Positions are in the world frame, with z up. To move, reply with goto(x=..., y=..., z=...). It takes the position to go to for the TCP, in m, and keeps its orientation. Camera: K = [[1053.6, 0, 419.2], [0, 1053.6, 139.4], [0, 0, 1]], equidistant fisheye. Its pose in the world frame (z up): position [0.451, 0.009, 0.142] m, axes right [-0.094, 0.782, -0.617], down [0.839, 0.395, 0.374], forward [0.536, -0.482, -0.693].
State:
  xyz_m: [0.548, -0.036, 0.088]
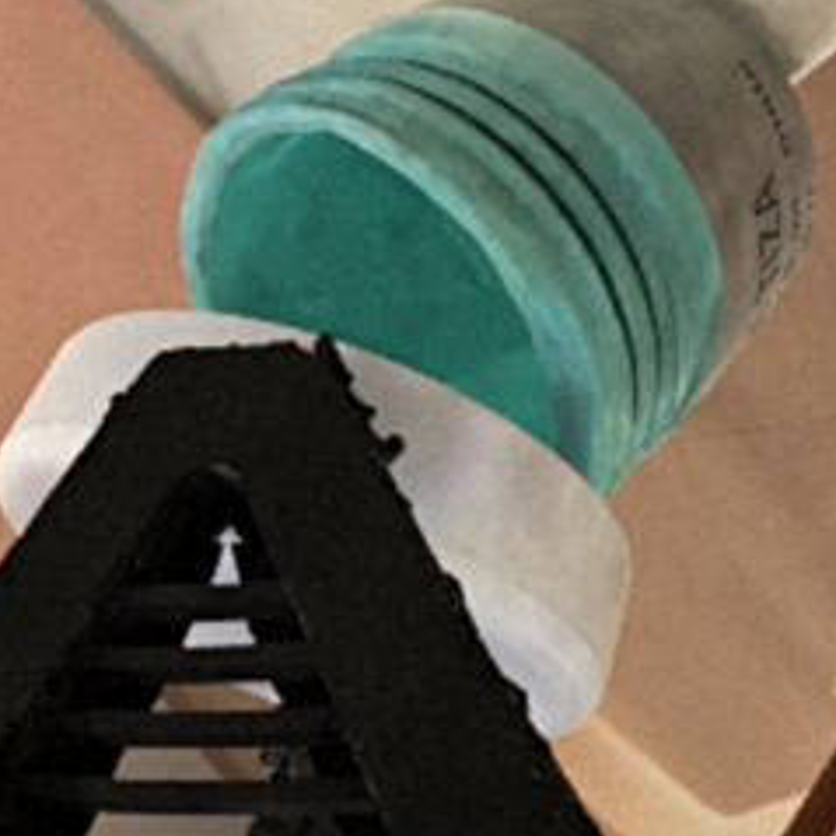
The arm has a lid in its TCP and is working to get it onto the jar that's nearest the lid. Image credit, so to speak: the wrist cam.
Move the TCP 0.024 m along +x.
goto(x=0.572, y=-0.036, z=0.088)
